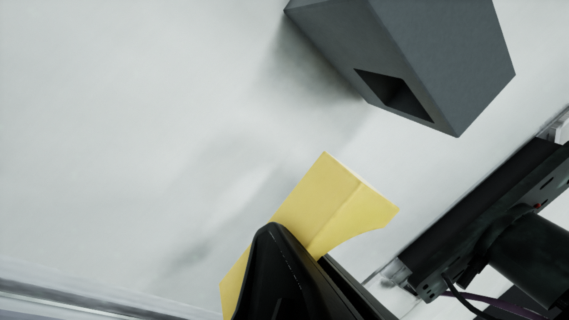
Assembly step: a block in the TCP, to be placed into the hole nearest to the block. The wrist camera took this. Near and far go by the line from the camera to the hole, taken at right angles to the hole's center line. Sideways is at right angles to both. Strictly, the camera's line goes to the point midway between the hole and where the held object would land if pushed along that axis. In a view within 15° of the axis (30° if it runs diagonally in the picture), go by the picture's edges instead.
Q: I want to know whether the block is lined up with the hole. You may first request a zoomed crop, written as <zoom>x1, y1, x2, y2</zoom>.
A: <zoom>260, 30, 540, 310</zoom>
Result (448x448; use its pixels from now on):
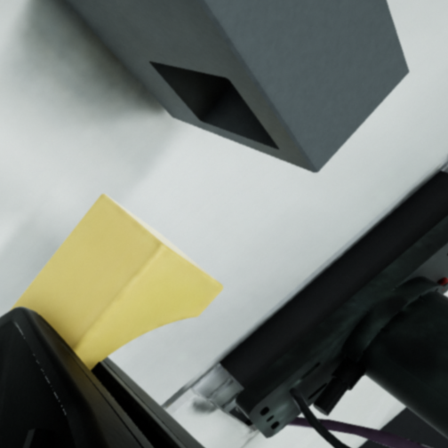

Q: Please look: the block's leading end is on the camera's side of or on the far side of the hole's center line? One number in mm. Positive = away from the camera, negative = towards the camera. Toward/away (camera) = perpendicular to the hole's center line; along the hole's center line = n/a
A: -3.7

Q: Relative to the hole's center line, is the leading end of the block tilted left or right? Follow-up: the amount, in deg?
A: 1 deg left

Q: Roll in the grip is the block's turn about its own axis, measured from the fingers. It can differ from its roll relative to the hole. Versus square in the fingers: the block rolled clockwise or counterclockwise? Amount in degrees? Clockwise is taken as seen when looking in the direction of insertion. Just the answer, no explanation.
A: 4 deg clockwise

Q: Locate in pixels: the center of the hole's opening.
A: [211, 103]

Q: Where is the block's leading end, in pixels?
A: [161, 237]

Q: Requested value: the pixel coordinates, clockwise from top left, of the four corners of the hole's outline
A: [148, 60], [228, 78], [280, 150], [200, 120]

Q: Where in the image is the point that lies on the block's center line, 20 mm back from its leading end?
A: [107, 300]

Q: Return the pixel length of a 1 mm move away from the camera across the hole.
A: 1.3

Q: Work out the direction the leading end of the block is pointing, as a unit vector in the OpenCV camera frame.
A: [0.60, -0.78, -0.17]
